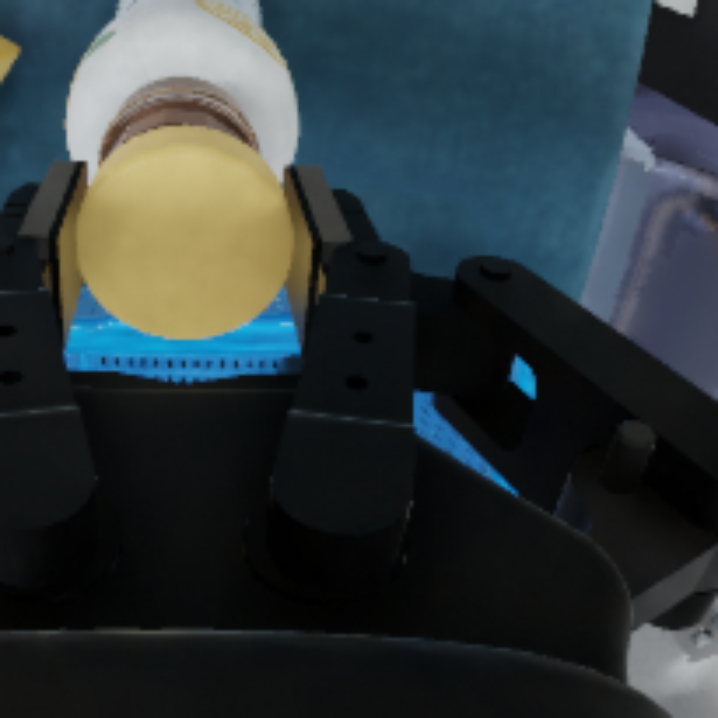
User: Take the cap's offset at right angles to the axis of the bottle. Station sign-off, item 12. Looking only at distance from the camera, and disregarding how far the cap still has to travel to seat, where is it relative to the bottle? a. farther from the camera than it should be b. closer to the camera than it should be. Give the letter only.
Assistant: b

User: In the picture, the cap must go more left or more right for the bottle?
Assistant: More left

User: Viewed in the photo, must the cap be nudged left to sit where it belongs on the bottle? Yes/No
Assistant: Yes
